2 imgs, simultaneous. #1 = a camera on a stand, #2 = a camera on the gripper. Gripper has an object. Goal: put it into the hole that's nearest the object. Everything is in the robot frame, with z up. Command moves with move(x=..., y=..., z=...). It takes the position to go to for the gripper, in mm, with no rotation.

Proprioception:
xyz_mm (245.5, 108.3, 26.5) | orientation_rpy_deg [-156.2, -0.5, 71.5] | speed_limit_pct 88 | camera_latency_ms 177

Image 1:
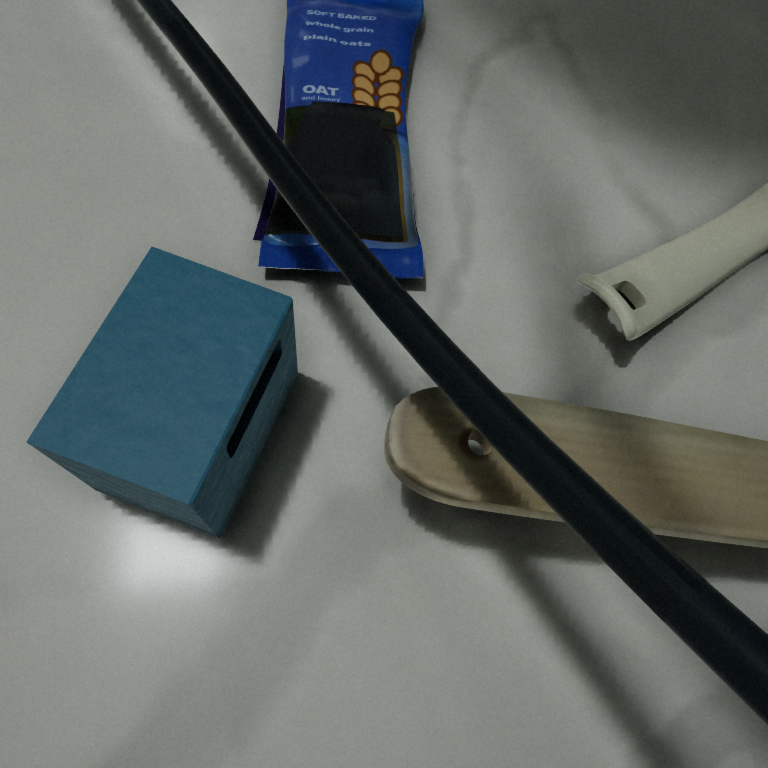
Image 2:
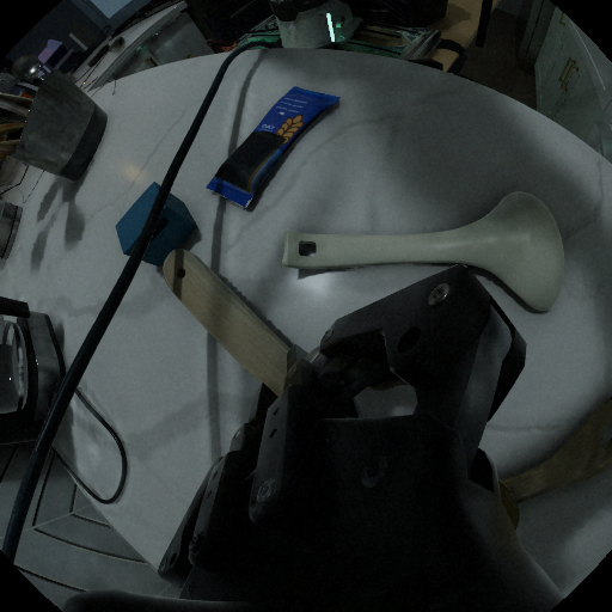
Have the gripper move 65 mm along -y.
move(x=245.5, y=43.3, z=26.5)
